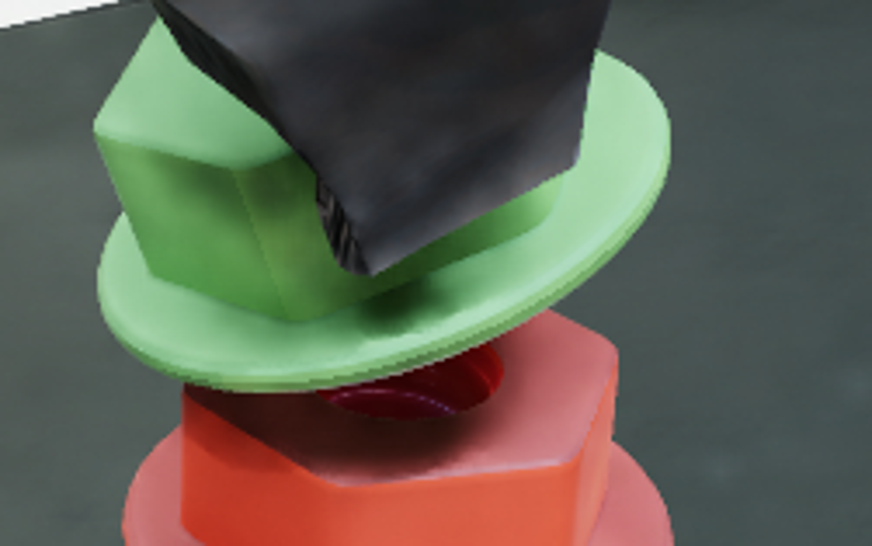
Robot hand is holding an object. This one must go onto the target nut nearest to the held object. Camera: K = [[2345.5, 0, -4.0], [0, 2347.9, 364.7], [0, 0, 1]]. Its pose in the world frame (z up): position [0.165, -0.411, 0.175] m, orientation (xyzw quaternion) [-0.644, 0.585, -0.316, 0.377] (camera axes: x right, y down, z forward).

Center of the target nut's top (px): (402, 362)
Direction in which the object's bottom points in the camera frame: [0.37, 0.79, 0.49]
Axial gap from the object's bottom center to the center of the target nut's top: 9.8 mm
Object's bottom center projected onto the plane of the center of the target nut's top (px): (372, 362)
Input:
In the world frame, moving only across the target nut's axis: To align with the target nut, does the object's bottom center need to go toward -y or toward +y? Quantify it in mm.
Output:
1.8 mm -y
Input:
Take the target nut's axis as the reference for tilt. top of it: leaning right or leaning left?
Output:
left
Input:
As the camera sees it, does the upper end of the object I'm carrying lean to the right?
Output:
No
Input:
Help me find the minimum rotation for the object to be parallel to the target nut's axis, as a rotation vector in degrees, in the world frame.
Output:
[20, 3, 0]
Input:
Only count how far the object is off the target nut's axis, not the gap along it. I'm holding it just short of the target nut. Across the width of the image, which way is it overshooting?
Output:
To the left.
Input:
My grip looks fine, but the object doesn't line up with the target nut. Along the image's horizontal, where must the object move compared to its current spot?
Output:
To the right of it.
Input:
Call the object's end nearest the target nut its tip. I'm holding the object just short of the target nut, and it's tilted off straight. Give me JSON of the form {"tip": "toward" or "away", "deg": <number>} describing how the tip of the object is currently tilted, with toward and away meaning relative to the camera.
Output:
{"tip": "away", "deg": 4}
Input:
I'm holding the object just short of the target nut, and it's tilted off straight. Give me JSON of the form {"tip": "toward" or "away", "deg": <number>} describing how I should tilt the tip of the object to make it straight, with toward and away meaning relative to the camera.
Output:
{"tip": "toward", "deg": 4}
